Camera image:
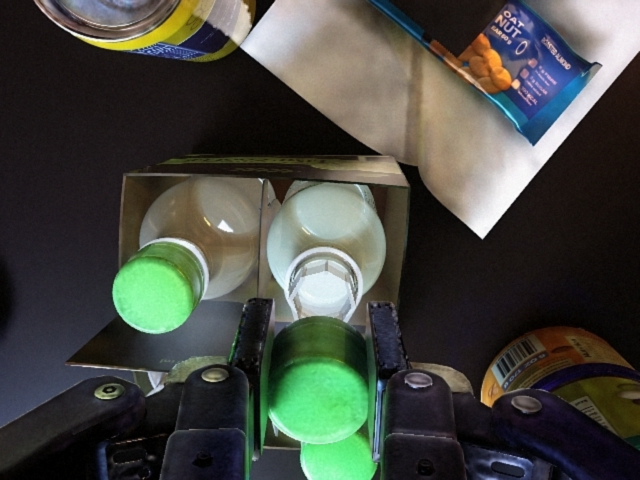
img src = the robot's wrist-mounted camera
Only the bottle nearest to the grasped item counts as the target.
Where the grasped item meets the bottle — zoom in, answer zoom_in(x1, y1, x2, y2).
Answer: zoom_in(210, 190, 450, 430)
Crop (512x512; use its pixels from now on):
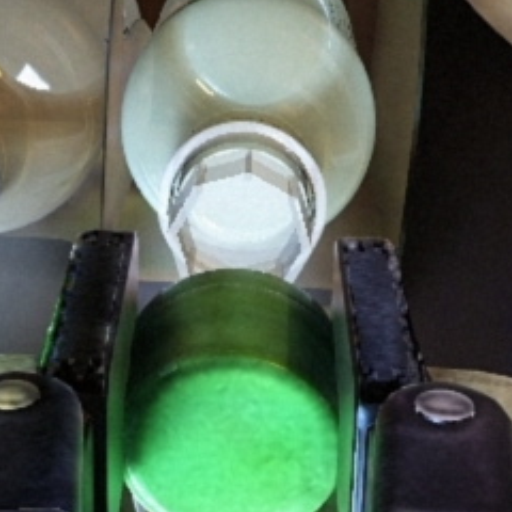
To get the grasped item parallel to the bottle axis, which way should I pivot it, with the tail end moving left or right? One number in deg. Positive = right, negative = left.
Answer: -1
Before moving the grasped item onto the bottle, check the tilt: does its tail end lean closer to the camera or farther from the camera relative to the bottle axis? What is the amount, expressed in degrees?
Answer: farther, 9 degrees
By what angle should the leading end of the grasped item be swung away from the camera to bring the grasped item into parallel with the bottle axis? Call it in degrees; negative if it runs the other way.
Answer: 9
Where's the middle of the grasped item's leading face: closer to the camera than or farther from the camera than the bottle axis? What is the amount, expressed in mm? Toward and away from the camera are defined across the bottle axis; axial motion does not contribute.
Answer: farther, 3 mm
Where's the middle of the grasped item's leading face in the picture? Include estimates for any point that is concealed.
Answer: (233, 363)
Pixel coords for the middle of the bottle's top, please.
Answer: (239, 241)
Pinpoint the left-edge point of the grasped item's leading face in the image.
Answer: (124, 356)
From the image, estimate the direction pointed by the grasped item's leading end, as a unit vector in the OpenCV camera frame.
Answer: [0.02, -0.37, 0.93]
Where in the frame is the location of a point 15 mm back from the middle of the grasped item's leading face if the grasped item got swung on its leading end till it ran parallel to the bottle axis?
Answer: (229, 420)
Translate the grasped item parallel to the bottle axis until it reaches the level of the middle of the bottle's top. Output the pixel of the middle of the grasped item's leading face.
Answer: (240, 259)
